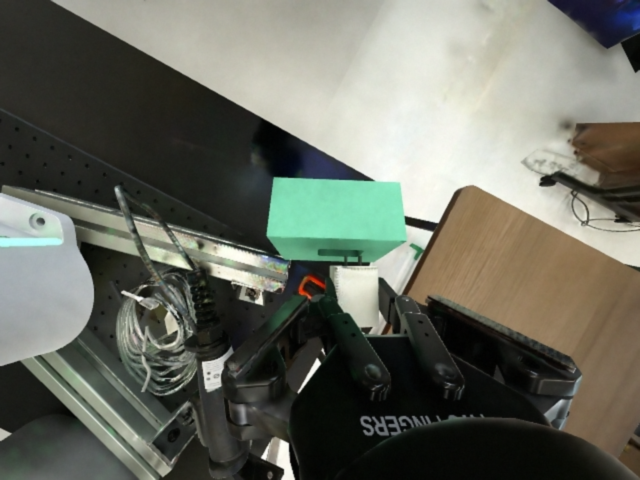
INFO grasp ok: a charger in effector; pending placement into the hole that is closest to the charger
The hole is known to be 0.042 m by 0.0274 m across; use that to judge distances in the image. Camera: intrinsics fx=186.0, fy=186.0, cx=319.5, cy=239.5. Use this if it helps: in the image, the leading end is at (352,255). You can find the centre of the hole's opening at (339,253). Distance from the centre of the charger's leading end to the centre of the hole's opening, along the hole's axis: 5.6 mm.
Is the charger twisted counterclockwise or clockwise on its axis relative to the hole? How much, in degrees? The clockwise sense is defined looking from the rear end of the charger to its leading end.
clockwise, 7°
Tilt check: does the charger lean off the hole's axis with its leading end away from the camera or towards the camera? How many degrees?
towards, 11°
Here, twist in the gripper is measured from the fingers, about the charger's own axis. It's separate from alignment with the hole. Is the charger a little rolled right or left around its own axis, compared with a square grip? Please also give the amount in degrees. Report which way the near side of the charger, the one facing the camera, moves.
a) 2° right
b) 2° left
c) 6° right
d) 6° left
c
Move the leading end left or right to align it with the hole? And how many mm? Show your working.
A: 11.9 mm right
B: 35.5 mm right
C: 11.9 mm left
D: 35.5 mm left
Leading end at (352,255), hole at (339,253)
Gap along the axis ≈ 5.6 mm
Pushed straight in, it lands at (352,249)
Its miss has a component of 13.0 px right
Scale that way ≈ 1.09 px/mm
Offset = 13.0 / 1.09 = 11.9 mm
Answer: C
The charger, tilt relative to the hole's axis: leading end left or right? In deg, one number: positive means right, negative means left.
0
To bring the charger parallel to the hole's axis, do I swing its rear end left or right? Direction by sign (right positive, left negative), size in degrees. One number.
0
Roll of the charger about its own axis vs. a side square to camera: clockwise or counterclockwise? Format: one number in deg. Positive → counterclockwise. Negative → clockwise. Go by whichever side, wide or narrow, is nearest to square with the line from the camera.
-18
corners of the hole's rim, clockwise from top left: (317,248), (364,250), (358,257), (317,255)
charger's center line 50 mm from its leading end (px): (353,315)
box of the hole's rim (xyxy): [317, 248, 364, 257]
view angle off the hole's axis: 76°
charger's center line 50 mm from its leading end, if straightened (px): (354,317)
